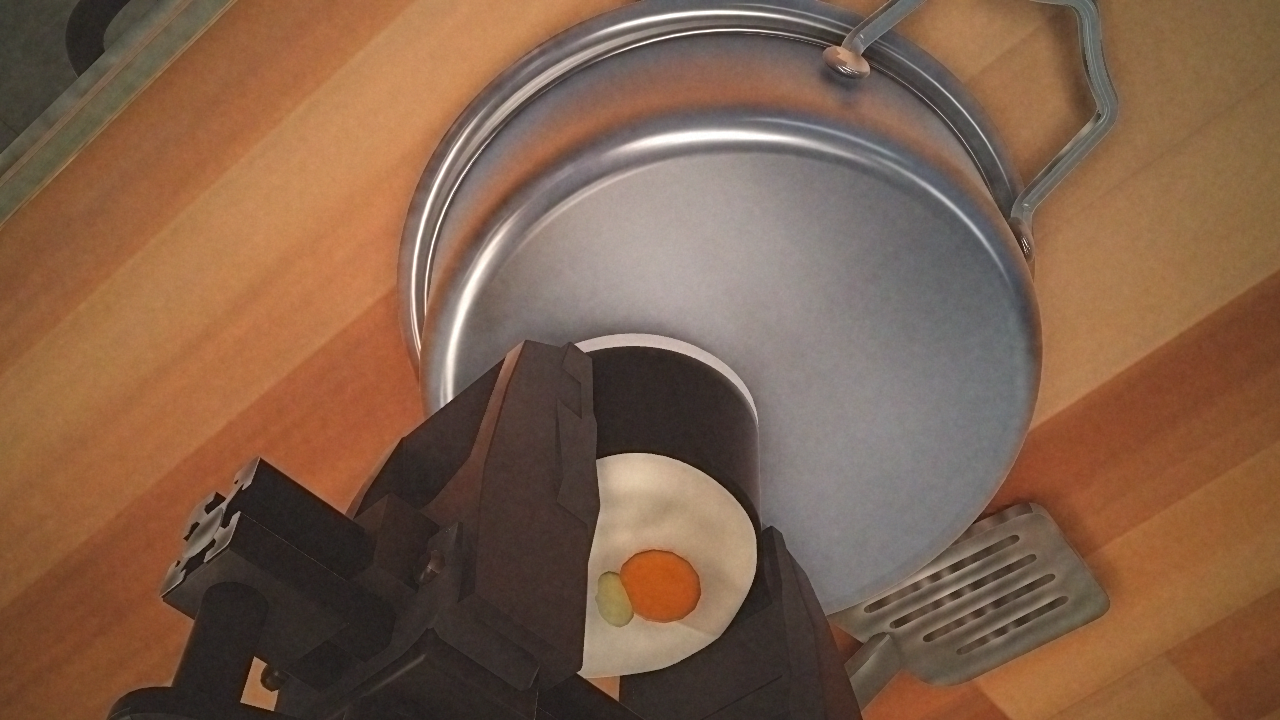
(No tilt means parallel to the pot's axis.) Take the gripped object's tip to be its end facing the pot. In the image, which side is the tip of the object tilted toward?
Right
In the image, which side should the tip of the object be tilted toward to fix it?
Left
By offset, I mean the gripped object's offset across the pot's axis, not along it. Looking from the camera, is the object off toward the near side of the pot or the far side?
Near side
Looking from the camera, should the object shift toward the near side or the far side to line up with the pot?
Far side
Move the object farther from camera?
Yes
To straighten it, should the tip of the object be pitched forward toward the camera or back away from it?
The tip should be pitched back away from the camera.
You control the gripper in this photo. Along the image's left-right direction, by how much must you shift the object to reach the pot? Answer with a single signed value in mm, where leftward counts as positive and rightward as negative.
-15.3 mm
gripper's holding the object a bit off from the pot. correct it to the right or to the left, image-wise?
to the right
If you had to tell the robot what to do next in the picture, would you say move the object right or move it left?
I'd say move it right.
